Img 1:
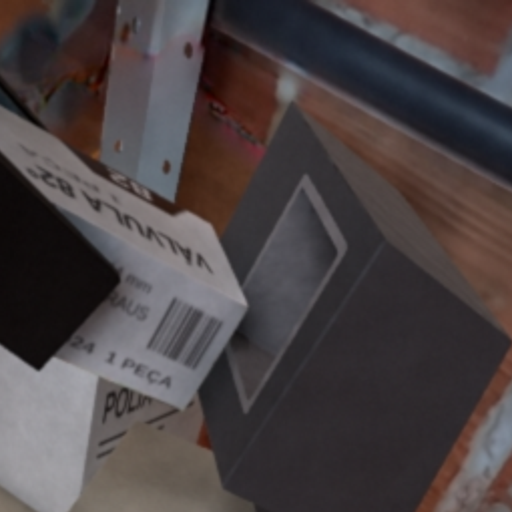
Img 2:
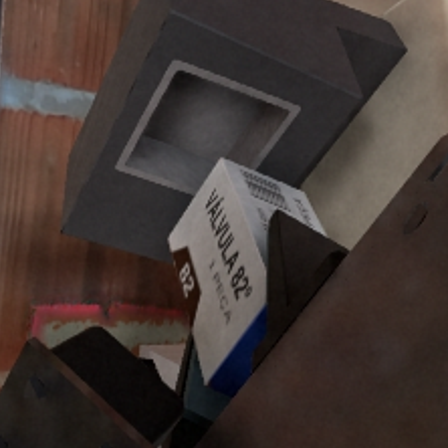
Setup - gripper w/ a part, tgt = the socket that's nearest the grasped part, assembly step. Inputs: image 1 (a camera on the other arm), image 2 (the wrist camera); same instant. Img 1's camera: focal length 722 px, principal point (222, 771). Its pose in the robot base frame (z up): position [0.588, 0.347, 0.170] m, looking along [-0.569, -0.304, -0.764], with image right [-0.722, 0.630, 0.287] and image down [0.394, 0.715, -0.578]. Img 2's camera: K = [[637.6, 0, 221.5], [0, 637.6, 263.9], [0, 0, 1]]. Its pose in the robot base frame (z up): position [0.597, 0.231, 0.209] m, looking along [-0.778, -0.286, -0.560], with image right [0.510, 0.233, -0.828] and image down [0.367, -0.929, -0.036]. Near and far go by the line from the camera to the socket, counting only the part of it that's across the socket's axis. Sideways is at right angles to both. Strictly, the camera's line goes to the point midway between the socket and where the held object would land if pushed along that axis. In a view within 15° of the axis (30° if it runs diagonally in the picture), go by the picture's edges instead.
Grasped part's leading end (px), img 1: (197, 320)
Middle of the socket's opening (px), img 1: (275, 294)
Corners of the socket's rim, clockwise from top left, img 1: (302, 186), (341, 254), (248, 401), (223, 325)
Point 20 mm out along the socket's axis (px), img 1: (210, 252)
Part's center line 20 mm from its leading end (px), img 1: (140, 291)
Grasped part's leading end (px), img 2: (235, 215)
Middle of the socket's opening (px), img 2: (205, 139)
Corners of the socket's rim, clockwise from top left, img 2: (178, 64), (290, 111), (226, 200), (124, 165)
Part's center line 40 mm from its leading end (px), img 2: (262, 287)
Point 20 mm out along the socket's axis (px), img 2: (209, 181)
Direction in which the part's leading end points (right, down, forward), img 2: [-0.18, -0.59, 0.79]
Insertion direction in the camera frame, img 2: [-0.08, -0.76, 0.65]
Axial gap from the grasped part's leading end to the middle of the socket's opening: 7.9 mm
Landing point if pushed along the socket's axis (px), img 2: (233, 199)
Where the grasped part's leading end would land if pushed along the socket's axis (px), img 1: (220, 334)
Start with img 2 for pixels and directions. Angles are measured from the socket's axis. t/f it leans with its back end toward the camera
true
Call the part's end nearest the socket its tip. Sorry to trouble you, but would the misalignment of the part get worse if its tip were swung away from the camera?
Yes
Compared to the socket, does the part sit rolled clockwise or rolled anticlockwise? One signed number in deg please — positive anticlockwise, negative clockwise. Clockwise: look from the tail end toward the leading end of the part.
-5
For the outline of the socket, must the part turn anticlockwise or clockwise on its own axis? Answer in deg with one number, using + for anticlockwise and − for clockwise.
5
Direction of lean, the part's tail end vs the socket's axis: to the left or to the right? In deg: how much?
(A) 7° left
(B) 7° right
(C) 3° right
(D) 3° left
B
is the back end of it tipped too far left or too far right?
right
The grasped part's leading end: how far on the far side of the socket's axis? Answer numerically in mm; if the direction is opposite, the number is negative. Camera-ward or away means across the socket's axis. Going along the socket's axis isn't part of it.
28.1
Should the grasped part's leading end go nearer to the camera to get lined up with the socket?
Yes
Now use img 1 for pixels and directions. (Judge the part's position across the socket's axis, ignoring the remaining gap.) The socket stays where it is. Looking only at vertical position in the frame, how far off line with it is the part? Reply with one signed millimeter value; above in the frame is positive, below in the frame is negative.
-15.3 mm
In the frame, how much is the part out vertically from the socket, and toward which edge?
15.3 mm, toward the bottom edge
